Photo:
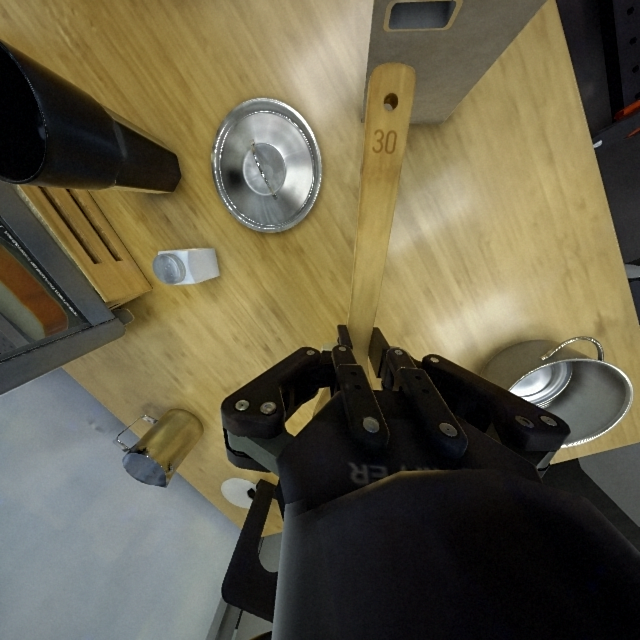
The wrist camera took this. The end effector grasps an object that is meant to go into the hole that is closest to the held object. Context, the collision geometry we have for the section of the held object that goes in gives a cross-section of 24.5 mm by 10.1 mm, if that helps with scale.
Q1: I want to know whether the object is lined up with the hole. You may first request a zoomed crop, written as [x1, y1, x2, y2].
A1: [260, 0, 560, 300]
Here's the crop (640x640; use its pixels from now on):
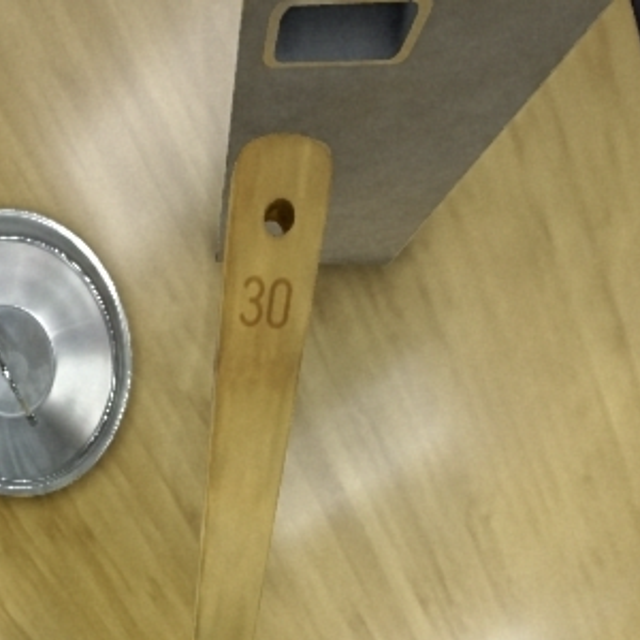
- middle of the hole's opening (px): [342, 34]
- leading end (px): [285, 142]
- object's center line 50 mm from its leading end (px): [254, 373]
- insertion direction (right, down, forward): [0.05, -0.93, -0.37]
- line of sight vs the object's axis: 60.6°
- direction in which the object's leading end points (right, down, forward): [0.07, -0.94, -0.33]
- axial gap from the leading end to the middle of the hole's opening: 16.2 mm
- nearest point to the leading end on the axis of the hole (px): [327, 130]
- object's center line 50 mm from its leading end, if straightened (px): [254, 375]
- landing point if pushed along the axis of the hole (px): [297, 50]
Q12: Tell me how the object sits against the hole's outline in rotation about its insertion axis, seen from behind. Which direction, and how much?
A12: Clockwise, 6.9 degrees
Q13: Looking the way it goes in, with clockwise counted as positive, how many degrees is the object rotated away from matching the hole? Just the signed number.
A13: +6.9
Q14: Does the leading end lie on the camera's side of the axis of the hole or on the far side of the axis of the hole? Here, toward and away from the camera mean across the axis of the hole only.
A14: far side
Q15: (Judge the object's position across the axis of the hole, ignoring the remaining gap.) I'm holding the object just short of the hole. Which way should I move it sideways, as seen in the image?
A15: Right.
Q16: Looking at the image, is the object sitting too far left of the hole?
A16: Yes
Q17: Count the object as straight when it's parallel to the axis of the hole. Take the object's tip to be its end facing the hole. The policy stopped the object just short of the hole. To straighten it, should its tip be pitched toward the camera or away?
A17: Its tip should be pitched toward the camera.
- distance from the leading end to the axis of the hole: 10.1 mm
